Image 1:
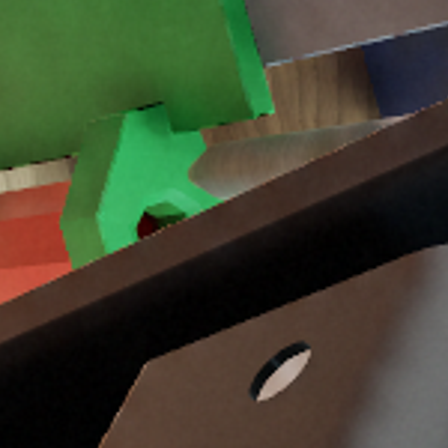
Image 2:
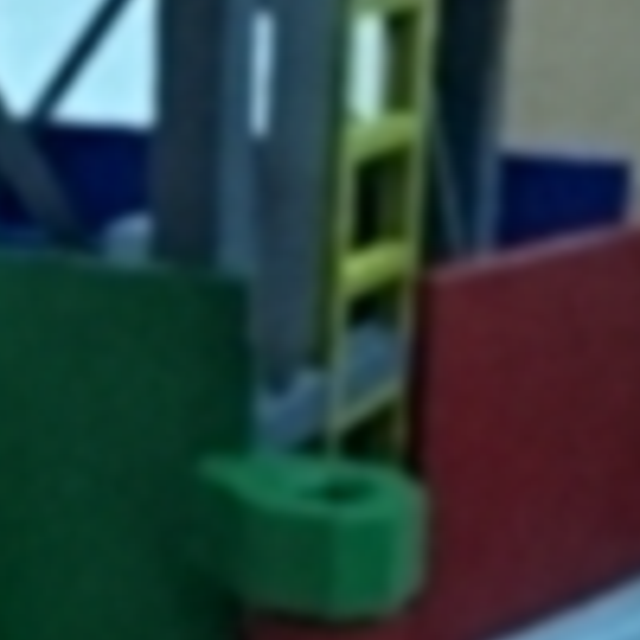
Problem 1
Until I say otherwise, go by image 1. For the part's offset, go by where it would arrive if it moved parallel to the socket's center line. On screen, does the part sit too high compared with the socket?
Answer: Yes
